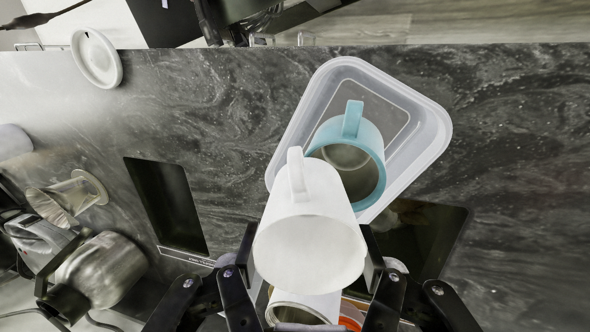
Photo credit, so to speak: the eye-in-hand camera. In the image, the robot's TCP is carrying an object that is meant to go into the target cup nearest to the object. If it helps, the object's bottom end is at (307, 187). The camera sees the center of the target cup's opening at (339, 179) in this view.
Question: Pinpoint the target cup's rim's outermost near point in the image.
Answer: (352, 144)
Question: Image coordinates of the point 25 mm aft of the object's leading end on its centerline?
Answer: (307, 203)
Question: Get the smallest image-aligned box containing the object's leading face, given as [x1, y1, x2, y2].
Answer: [273, 157, 341, 214]
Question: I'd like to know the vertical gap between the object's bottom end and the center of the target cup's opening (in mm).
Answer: 8.7 mm
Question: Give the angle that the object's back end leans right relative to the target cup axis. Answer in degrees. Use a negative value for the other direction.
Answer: 13
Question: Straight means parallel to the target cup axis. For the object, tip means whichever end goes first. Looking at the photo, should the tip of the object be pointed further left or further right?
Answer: It should be pointed further right.
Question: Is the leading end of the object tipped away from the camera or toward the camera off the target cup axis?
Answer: Away
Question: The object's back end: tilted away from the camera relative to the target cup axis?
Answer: No
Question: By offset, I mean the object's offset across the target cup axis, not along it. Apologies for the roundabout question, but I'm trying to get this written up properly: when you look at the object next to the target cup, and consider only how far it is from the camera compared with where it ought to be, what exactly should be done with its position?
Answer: Move it closer to the camera
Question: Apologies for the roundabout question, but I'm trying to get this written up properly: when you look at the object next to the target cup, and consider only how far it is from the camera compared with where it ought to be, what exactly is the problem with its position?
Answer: It's too far from the camera
